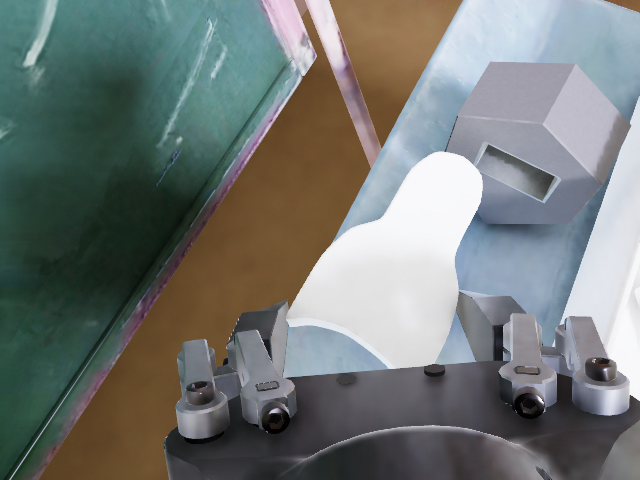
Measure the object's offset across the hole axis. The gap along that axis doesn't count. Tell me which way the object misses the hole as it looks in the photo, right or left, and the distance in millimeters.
Left, 20.3 millimeters

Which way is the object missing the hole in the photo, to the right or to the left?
It's missing it to the left.

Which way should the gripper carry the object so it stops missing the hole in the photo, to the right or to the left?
It should carry it to the right.

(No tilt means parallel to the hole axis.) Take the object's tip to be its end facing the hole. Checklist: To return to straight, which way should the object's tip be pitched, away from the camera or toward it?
The tip should be pitched 8° away from the camera.

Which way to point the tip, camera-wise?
Away from the camera.
